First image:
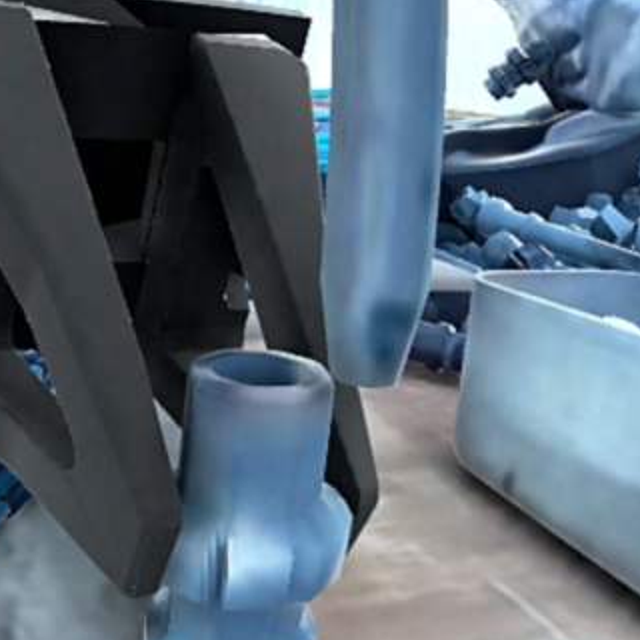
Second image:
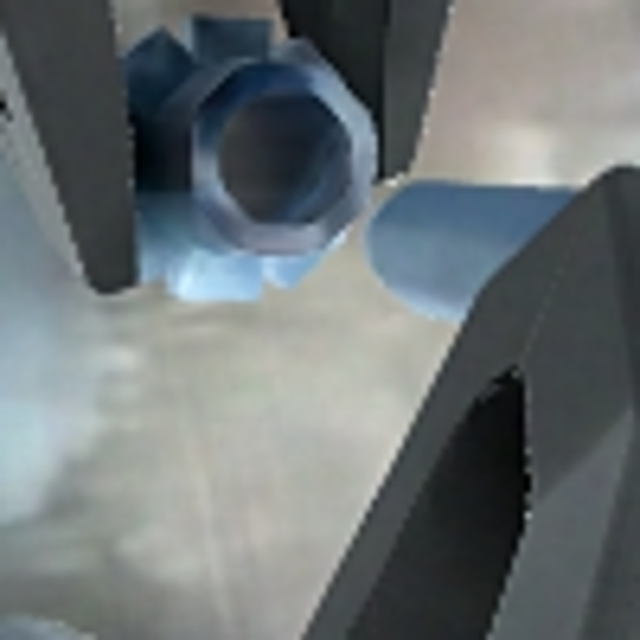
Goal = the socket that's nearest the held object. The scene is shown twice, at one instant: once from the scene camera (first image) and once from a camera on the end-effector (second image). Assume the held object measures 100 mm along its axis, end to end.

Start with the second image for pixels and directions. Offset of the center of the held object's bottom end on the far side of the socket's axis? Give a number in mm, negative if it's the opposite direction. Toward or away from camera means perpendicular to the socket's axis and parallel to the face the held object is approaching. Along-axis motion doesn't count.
9.0
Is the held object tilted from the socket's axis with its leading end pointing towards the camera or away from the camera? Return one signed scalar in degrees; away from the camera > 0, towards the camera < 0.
0
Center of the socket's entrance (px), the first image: (261, 369)
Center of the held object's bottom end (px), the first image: (364, 375)
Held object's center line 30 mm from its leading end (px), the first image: (389, 55)
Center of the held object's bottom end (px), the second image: (403, 240)
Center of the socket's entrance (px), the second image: (285, 158)
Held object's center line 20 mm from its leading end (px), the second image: (494, 251)
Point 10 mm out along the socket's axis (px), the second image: (324, 157)
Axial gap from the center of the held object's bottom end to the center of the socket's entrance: 1.4 mm
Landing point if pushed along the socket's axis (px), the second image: (397, 240)
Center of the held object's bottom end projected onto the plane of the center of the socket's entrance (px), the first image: (363, 389)
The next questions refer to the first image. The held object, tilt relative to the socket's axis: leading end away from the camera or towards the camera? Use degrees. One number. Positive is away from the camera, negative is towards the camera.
1
